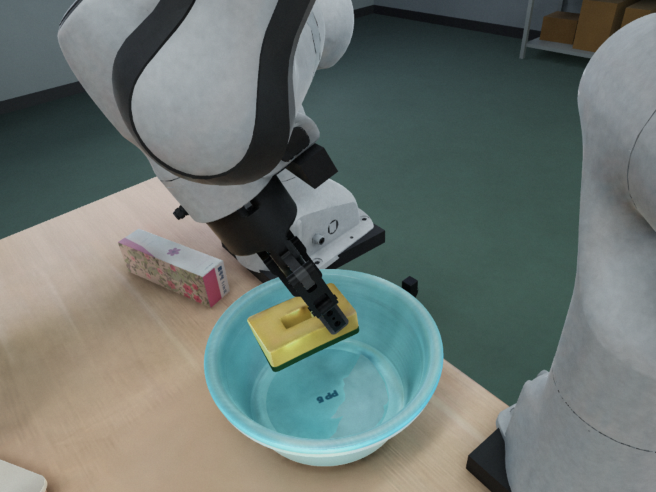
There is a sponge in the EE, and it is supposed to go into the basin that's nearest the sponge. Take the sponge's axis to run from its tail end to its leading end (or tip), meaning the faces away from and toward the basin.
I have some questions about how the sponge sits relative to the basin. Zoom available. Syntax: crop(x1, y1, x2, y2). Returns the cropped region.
crop(100, 122, 470, 492)
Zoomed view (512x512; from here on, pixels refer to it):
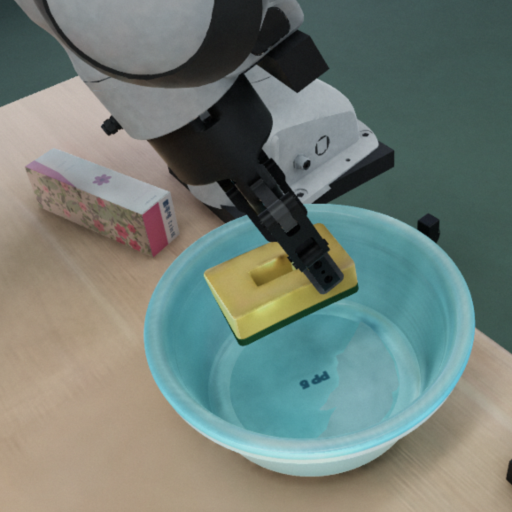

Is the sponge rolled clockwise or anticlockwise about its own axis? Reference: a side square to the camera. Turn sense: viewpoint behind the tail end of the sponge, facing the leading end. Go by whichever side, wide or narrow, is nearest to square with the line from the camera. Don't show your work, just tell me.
anticlockwise

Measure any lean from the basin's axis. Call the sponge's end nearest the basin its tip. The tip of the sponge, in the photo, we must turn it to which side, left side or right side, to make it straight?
left

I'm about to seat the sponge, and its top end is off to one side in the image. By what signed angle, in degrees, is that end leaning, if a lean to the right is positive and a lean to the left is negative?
-7°

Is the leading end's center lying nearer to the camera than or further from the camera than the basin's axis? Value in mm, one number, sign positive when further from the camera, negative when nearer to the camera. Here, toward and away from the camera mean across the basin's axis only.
12.8

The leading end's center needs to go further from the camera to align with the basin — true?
no

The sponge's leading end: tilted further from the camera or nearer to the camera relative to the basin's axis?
nearer
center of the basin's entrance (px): (308, 314)
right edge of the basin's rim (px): (448, 298)
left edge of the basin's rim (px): (166, 329)
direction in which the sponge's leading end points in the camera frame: [0.19, 0.84, 0.51]
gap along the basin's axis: 10.1 mm
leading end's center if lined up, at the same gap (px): (308, 304)
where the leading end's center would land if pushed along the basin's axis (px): (287, 303)
